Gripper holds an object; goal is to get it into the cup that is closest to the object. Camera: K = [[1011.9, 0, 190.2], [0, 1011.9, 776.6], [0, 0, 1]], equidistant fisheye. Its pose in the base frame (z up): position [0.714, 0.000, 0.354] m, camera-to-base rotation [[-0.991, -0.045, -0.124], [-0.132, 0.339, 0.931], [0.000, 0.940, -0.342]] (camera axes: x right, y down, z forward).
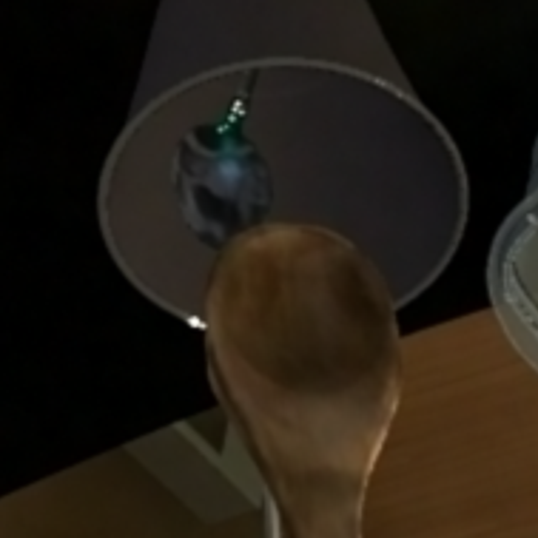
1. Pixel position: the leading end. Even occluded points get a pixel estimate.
(290, 231)
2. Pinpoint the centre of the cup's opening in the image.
(285, 216)
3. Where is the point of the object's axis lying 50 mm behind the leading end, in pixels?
(305, 357)
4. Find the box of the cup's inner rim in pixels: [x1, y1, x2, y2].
[105, 68, 461, 337]
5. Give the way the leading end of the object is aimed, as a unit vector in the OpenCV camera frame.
[-0.01, -0.93, 0.38]
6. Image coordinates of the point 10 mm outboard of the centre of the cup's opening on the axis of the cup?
(287, 239)
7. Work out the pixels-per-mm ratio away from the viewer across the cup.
2.9
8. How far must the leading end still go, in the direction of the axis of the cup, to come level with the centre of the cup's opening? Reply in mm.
1.2 mm
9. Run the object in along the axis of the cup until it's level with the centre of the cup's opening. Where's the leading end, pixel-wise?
(290, 228)
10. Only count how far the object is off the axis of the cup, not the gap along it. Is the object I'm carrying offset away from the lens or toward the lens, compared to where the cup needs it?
It's offset away from the lens.
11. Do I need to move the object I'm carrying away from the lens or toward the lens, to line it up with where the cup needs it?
I need to move it toward the lens.
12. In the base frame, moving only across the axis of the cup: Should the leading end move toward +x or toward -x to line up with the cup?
+x
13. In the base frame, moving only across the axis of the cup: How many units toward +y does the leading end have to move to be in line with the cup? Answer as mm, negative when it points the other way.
-3.9
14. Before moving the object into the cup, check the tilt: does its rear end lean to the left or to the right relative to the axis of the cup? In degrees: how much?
right, 1 deg
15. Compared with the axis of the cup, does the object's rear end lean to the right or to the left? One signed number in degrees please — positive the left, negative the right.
-1
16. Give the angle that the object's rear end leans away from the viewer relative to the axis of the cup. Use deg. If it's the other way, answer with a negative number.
-2
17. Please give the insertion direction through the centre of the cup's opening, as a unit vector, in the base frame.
[0.00, 0.00, -1.00]
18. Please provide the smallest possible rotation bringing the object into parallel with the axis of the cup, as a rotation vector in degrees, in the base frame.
[-2, 0, 0]
